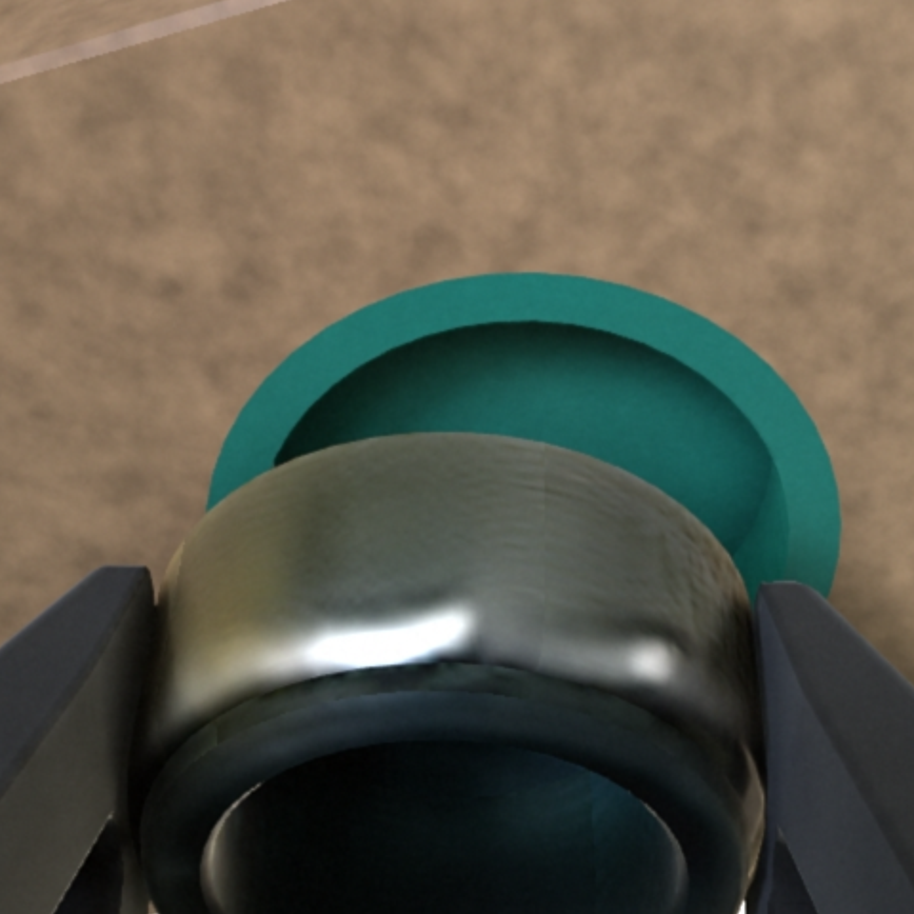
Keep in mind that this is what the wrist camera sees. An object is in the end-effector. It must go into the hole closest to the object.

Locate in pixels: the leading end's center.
(455, 635)
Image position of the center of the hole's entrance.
(523, 548)
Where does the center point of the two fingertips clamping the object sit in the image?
(453, 656)
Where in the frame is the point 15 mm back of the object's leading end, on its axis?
(446, 845)
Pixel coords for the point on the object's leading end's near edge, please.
(454, 419)
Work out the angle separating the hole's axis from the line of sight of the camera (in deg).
37°
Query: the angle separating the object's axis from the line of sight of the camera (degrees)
49°
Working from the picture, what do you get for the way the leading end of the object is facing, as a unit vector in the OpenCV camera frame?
[0.01, -0.69, 0.73]
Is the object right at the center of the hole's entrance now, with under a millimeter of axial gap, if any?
no
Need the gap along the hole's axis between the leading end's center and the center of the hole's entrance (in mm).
19 mm
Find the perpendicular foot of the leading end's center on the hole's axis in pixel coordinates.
(524, 739)
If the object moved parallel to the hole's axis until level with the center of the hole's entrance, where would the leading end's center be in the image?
(462, 449)
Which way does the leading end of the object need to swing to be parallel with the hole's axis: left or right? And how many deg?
left, 1°
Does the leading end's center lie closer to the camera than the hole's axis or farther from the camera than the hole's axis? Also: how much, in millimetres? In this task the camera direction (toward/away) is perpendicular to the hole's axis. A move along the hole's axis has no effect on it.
closer, 8 mm
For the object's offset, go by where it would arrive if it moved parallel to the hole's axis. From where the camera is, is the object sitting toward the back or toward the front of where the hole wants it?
front
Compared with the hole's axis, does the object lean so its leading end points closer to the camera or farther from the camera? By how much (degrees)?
closer, 9°
